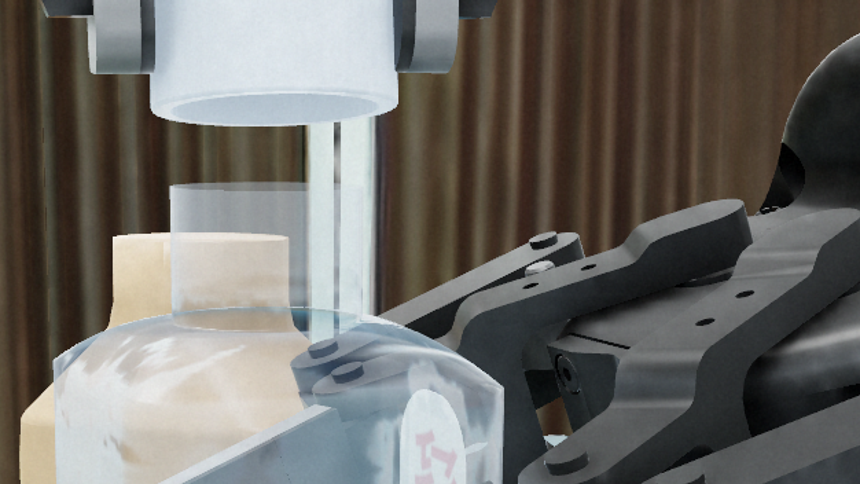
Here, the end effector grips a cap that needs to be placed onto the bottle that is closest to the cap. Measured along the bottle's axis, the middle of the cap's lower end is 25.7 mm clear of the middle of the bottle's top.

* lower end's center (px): (274, 109)
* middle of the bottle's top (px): (266, 317)
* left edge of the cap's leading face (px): (151, 113)
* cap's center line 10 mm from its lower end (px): (272, 25)
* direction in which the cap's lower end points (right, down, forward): [0.03, 1.00, 0.03]
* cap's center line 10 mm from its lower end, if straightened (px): (274, 23)
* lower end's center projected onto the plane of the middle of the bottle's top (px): (275, 325)
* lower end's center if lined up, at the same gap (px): (265, 110)
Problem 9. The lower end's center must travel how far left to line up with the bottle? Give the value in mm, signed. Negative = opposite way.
1.2
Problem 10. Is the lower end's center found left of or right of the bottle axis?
right
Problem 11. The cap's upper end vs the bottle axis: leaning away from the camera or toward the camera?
away
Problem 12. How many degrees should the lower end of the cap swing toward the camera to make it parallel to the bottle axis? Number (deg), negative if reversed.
-8
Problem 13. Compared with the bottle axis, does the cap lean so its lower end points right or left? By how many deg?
right, 1 degree
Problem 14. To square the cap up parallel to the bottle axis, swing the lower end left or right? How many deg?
left, 1 degree
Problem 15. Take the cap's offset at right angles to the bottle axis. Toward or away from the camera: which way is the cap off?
Toward the camera
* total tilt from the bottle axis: 8 degrees
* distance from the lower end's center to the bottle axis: 8.2 mm
